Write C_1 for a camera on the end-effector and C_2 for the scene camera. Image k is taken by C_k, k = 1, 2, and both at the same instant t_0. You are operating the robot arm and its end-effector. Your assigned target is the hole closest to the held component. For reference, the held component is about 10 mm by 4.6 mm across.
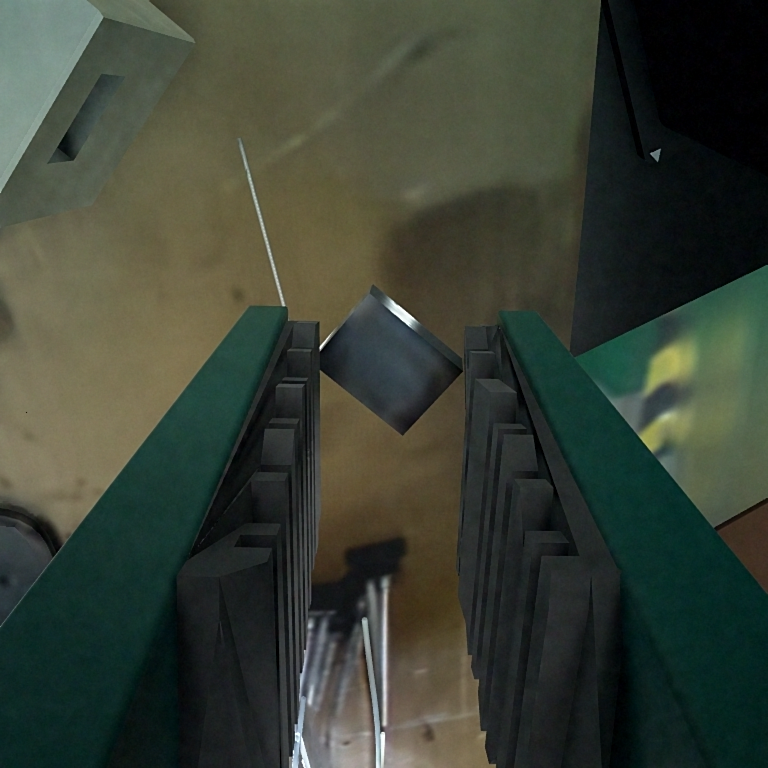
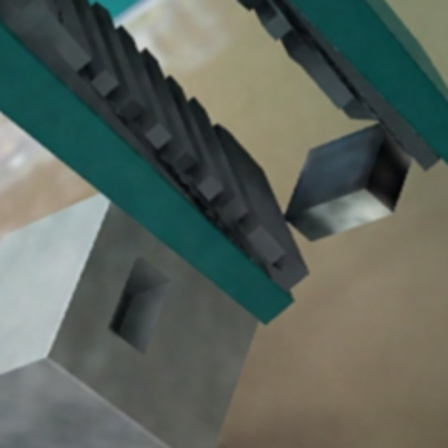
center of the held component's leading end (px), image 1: (342, 322)
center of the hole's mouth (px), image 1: (86, 119)
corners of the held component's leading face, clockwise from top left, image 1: (372, 284), (369, 293), (310, 362), (317, 350)
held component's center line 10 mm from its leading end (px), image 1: (412, 380)
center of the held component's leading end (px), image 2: (310, 195)
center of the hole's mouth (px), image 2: (140, 304)
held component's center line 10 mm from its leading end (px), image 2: (372, 172)
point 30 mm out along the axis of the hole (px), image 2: (306, 241)
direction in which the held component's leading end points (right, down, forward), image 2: [-0.66, 0.23, 0.72]
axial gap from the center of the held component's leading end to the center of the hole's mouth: 35.0 mm
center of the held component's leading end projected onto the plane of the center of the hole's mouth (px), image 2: (116, 272)
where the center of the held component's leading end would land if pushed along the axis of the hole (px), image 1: (72, 107)
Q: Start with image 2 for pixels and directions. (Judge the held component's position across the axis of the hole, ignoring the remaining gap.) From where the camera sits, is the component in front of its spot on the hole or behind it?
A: in front
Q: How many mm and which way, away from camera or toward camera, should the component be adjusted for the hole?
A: 1.9 mm away from the camera.
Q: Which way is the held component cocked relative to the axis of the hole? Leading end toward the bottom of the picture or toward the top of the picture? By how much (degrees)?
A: up, 1.1 degrees
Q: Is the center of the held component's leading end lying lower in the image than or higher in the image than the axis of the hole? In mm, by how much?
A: higher, 4.7 mm
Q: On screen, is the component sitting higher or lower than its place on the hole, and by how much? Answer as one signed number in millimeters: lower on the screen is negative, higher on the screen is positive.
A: +4.7 mm
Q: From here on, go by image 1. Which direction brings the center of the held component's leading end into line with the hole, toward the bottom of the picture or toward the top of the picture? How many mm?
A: 0.0 mm
